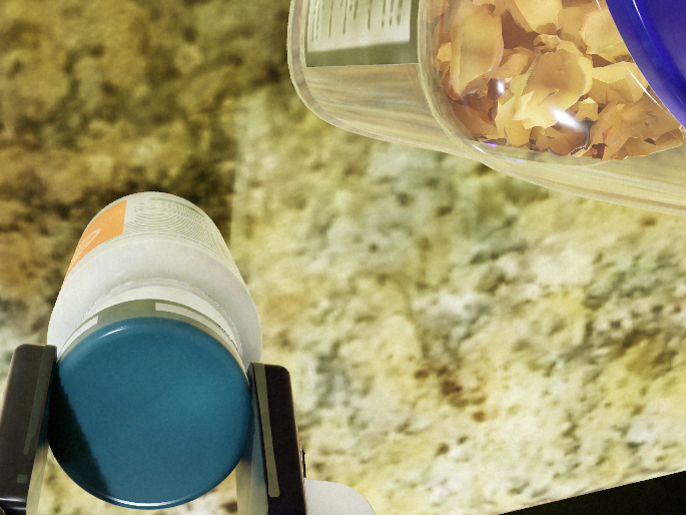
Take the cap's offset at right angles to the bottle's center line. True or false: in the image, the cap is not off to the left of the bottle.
False

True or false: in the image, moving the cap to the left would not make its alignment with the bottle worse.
False
